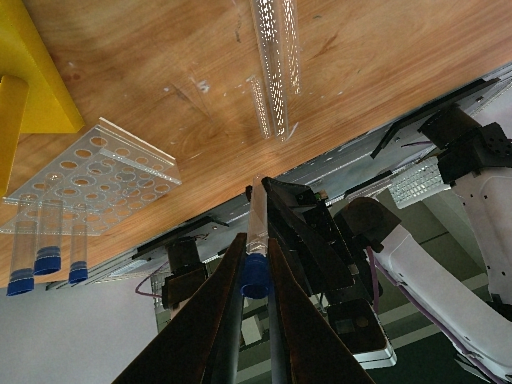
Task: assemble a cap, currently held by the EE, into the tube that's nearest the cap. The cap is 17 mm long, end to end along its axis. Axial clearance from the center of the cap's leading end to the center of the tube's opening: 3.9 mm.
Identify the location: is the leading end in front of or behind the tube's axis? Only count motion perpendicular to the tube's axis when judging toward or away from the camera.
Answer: behind
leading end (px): x=256, y=258
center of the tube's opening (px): x=256, y=249
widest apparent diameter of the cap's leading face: 21 px
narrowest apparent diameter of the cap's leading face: 14 px
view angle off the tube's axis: 53 degrees
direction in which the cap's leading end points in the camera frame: [0.04, -0.53, 0.85]
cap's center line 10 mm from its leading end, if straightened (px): x=255, y=277
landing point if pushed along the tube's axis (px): x=256, y=252
